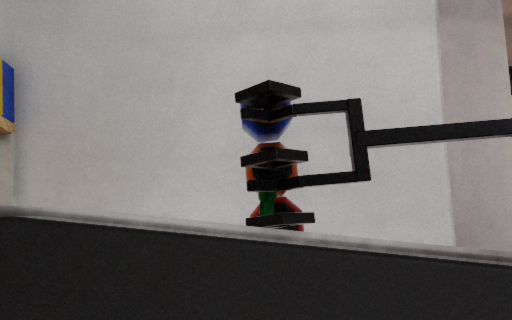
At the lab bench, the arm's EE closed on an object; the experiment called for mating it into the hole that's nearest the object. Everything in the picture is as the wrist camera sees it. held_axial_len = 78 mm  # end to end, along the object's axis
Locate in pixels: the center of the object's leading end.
[268, 186]

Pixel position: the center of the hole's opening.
[274, 164]

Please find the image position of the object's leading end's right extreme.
[276, 186]

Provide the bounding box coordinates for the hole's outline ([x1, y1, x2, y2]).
[253, 160, 296, 167]

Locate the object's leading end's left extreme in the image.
[259, 185]

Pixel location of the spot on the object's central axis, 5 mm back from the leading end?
[267, 203]

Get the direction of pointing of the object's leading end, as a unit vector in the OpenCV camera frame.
[0.07, -1.00, 0.00]

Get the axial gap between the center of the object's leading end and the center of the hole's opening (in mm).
5 mm

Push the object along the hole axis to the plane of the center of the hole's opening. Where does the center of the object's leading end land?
[266, 167]

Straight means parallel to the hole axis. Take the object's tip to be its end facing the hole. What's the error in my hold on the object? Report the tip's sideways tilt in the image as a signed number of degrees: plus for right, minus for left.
9°

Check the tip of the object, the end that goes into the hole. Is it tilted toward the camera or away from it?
Toward the camera

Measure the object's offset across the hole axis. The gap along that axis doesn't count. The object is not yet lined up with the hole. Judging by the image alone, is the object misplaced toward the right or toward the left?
Toward the left
